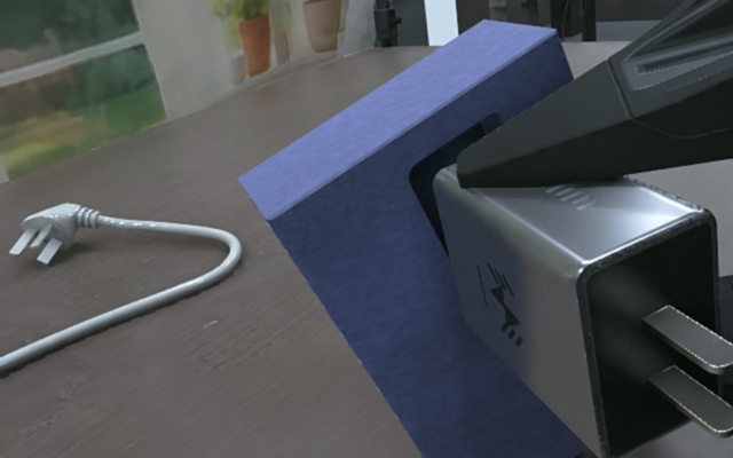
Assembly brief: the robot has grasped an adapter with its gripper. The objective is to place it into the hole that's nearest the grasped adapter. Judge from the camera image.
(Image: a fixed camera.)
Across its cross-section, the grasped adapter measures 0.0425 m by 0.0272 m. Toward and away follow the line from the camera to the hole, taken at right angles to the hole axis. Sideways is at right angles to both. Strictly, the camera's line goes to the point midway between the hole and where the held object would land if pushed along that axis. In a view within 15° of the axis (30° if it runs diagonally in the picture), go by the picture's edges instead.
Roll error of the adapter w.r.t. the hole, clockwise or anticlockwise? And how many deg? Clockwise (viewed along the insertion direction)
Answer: Clockwise, 12°
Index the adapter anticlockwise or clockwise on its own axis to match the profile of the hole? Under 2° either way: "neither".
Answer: Anticlockwise
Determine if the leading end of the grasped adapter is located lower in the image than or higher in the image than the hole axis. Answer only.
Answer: Lower
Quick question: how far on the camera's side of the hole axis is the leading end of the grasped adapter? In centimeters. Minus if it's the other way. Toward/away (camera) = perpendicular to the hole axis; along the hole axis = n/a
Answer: 0.26
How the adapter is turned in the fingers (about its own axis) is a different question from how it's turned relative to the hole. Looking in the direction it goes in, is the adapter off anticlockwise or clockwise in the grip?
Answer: clockwise
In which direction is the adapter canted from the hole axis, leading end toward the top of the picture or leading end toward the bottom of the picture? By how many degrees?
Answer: Up, 1°
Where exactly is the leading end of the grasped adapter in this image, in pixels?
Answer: (499, 234)
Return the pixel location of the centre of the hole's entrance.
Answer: (487, 211)
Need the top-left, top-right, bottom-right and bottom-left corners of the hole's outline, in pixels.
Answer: (403, 171), (501, 106), (560, 245), (474, 306)
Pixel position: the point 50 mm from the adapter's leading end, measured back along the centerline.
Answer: (650, 340)
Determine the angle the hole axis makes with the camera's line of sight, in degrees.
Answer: 35°
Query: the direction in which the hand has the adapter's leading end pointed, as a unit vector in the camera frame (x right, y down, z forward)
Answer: [-0.34, -0.35, 0.87]
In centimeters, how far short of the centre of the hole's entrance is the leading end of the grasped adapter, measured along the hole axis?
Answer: 1.26 cm
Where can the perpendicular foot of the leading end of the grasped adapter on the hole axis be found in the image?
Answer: (514, 227)
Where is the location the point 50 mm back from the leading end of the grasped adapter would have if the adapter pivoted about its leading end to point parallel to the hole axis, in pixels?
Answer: (653, 333)
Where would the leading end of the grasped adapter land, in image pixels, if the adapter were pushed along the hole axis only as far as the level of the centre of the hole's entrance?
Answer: (473, 217)
